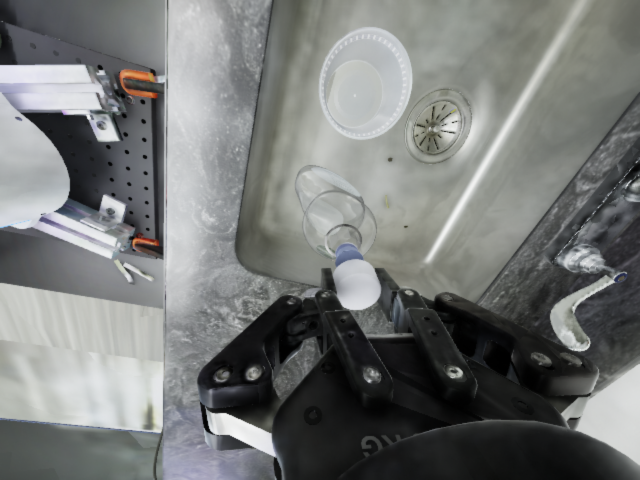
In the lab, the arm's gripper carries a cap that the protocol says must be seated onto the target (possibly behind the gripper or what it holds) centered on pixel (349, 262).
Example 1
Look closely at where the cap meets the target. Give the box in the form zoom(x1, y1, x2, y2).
zoom(290, 230, 390, 330)
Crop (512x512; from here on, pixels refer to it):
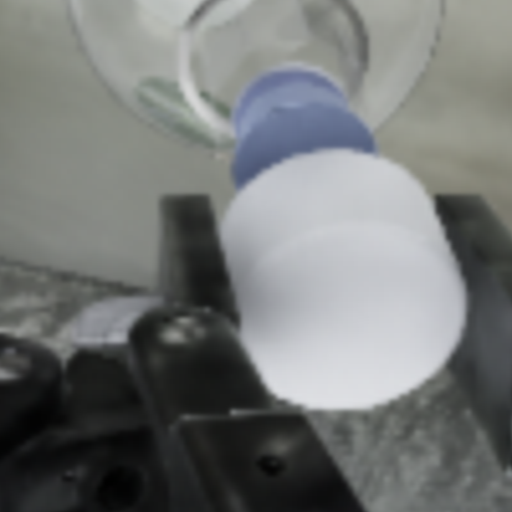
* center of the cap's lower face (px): [326, 243]
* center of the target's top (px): [305, 167]
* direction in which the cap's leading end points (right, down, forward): [-0.05, -0.46, 0.89]
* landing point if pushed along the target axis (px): [324, 236]
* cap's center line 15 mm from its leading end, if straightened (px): [346, 311]
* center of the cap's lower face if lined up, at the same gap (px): [307, 174]

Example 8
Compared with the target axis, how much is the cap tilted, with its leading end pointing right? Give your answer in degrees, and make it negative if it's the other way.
0.0

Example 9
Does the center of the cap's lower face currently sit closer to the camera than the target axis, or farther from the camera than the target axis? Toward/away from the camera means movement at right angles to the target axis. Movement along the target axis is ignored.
farther

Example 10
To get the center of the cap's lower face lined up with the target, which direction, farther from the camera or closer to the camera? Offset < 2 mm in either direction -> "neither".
closer
